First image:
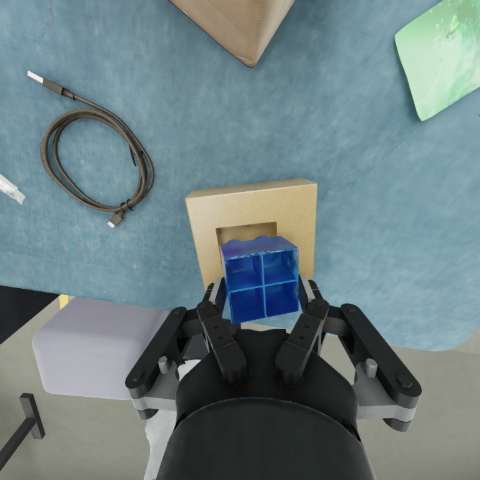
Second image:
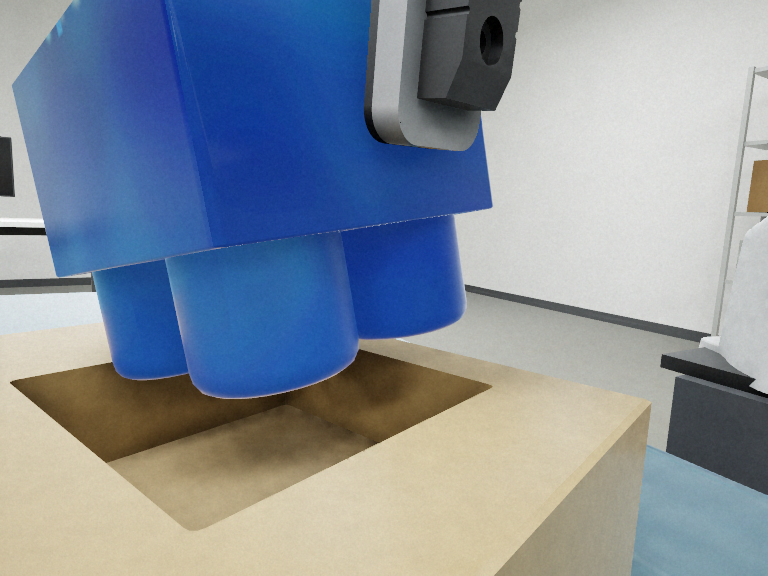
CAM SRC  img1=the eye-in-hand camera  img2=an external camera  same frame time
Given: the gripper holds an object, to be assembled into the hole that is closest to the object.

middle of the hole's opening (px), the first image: (248, 252)
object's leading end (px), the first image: (248, 261)
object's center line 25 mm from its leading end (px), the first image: (254, 270)
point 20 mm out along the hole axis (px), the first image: (249, 260)
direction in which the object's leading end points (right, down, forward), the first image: [-0.18, -0.28, 0.94]
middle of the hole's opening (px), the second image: (262, 383)
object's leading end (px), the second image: (297, 344)
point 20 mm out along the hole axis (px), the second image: (263, 283)
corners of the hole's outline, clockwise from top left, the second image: (7, 381), (287, 329), (495, 386), (191, 534)
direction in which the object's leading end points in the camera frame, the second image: [0.16, 0.98, 0.11]
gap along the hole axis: 6.7 mm
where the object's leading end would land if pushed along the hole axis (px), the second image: (297, 375)
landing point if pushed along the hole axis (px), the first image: (248, 258)
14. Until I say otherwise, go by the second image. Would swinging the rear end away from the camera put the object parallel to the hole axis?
no
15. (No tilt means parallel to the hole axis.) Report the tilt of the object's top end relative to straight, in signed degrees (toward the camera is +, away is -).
-4°
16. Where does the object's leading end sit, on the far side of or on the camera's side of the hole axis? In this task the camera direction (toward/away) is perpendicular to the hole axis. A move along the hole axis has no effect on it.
far side
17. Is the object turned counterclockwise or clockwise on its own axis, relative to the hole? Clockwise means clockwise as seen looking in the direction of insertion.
clockwise
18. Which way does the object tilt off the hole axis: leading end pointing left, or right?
right
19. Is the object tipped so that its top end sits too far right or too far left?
left
